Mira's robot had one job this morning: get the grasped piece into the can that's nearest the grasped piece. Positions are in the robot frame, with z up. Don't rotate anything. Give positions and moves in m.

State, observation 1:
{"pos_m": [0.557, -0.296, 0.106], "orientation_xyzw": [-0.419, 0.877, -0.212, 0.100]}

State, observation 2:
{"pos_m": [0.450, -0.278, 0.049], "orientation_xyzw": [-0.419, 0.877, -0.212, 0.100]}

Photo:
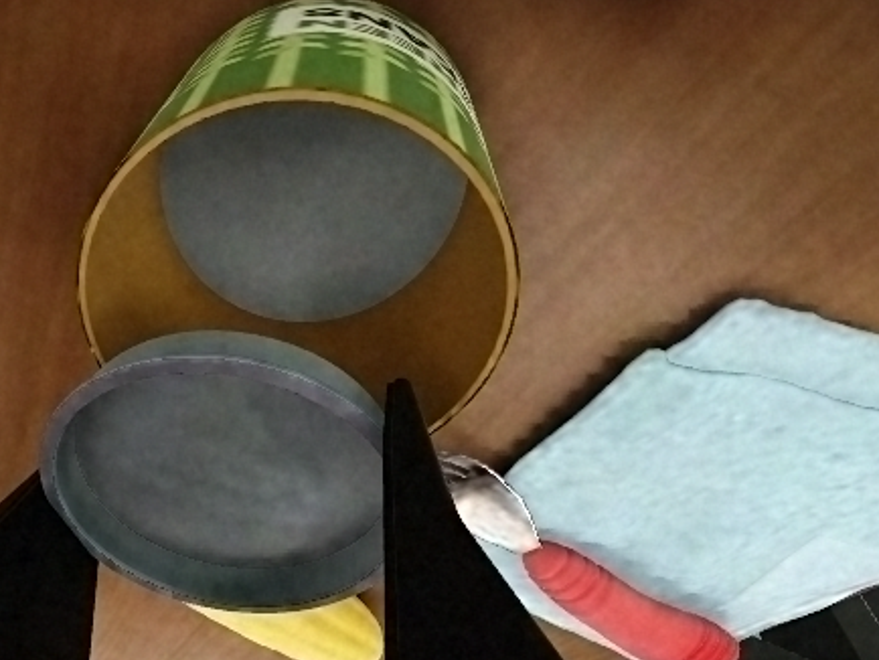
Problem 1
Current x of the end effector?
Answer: 0.450
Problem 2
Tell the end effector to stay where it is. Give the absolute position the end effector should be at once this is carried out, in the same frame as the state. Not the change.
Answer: [0.450, -0.278, 0.049]
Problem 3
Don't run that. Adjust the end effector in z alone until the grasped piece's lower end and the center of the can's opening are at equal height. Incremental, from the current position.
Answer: [0.000, 0.000, -0.003]
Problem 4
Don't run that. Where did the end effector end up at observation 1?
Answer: [0.557, -0.296, 0.106]
